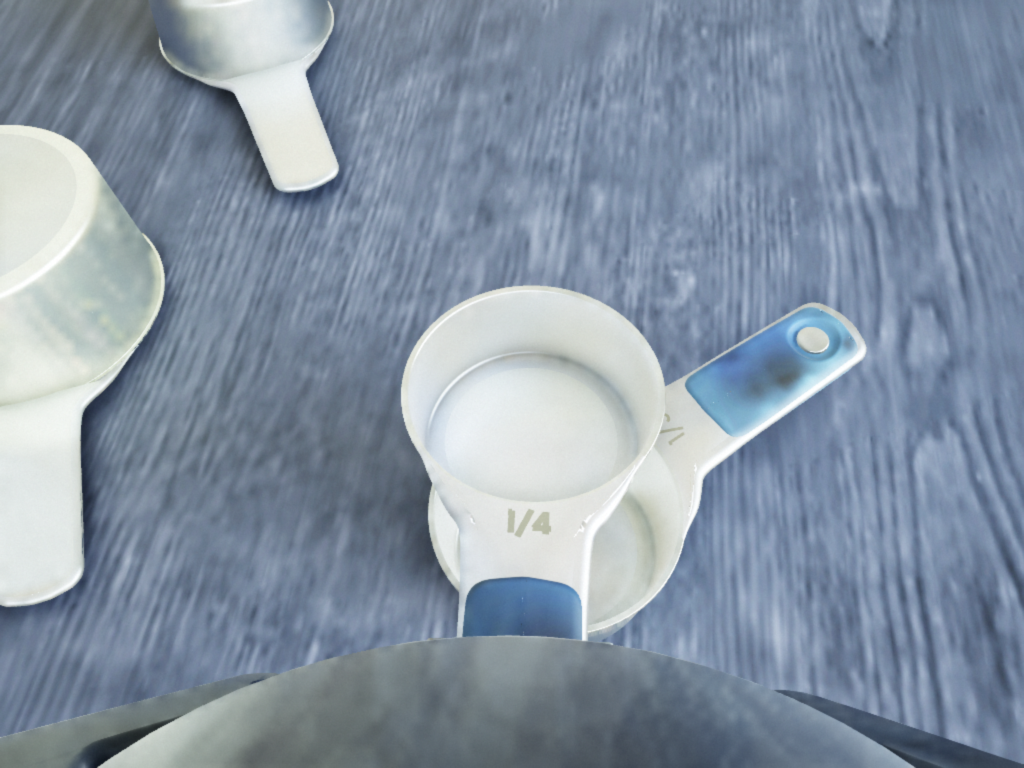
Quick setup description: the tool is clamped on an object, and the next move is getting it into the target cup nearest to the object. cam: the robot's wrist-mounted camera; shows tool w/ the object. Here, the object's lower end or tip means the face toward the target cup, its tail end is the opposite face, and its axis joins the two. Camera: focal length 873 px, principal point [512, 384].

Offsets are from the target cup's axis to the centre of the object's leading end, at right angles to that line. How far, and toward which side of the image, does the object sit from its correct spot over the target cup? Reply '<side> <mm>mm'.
left 7mm
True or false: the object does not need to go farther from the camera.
True
